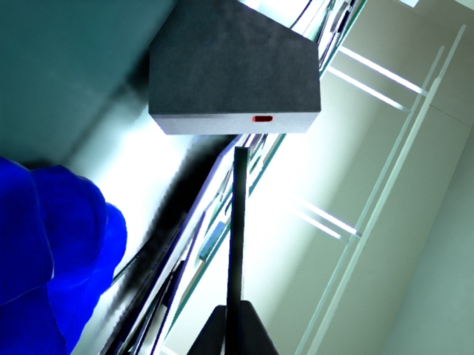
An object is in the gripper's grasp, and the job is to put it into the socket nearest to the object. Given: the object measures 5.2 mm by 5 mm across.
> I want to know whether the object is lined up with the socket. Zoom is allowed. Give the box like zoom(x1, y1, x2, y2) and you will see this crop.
zoom(170, 90, 320, 240)
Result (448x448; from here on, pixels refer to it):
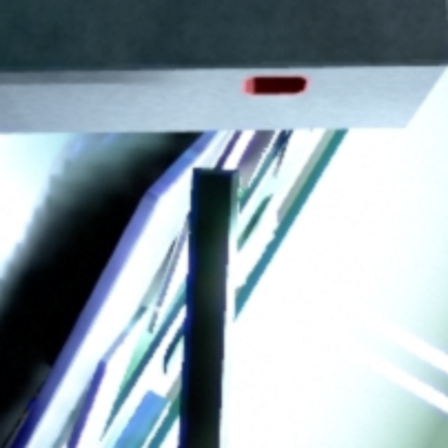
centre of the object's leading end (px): (216, 172)
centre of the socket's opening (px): (275, 85)
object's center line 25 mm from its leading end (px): (205, 399)
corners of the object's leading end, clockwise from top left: (191, 165), (240, 167), (240, 177), (193, 176)
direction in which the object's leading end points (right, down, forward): [0.05, -0.99, 0.14]
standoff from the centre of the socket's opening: 11.1 mm
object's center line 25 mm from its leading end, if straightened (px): (219, 399)
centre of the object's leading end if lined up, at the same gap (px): (277, 179)
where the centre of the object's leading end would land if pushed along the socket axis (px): (215, 75)
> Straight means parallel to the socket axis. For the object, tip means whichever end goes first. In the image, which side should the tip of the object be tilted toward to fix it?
Left
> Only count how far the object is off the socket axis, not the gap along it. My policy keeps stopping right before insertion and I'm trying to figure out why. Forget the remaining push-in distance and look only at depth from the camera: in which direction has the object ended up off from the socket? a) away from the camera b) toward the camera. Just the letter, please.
b
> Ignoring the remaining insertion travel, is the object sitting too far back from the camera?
No.
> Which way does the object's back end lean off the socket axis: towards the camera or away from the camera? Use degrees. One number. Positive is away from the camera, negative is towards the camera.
0
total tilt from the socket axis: 4°
